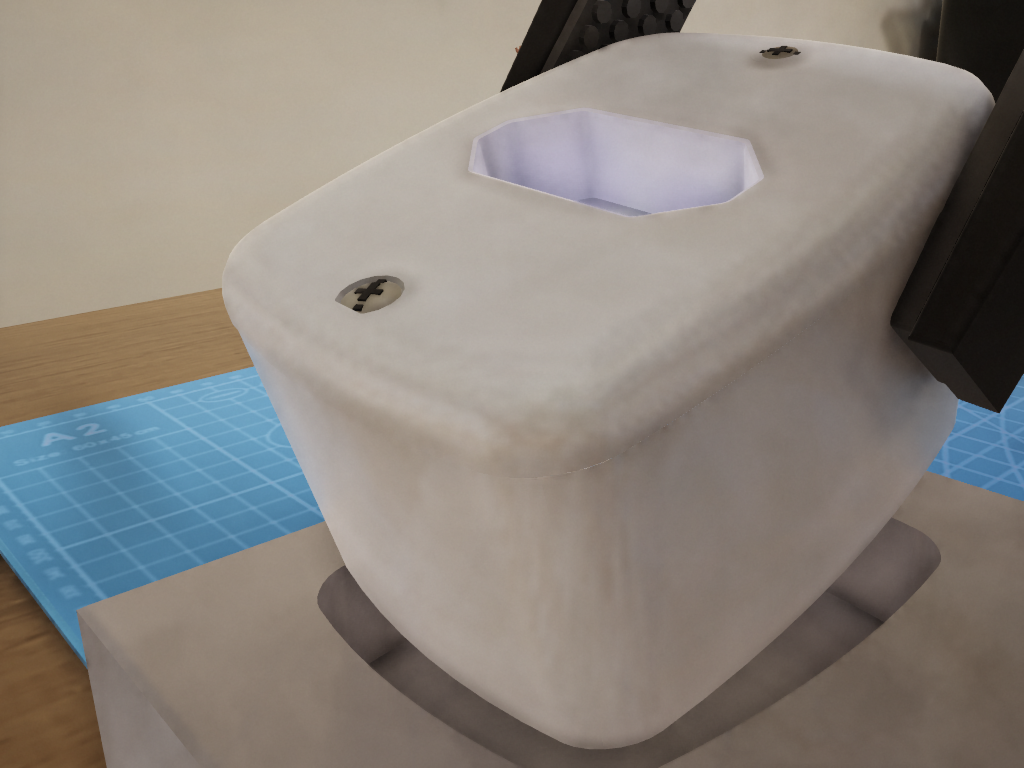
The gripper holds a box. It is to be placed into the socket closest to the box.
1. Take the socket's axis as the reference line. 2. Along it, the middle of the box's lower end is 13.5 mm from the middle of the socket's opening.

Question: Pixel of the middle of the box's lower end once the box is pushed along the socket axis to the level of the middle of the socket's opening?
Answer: [646, 564]

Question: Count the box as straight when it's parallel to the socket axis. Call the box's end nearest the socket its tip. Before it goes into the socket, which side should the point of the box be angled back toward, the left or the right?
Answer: It should be angled back toward the left.

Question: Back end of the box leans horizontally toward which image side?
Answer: Left

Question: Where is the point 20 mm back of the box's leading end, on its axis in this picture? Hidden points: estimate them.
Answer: [632, 358]

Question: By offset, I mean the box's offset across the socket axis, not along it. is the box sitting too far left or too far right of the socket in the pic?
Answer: too far right

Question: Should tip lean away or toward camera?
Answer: toward

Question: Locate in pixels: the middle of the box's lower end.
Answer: [648, 476]

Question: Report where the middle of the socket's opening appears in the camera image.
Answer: [636, 566]

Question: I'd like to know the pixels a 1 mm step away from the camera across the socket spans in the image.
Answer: 3.6

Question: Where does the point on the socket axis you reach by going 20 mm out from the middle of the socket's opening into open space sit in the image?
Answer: [639, 434]

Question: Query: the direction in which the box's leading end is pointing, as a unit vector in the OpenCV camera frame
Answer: [0.18, 0.80, 0.58]

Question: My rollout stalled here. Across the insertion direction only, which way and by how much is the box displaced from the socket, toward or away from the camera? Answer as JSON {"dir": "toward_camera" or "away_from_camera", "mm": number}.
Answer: {"dir": "away_from_camera", "mm": 1}

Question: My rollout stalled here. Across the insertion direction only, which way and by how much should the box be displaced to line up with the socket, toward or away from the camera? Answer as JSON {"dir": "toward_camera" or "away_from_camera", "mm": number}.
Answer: {"dir": "toward_camera", "mm": 1}

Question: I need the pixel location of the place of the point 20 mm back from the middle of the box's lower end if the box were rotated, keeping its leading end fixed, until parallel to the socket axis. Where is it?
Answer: [652, 336]
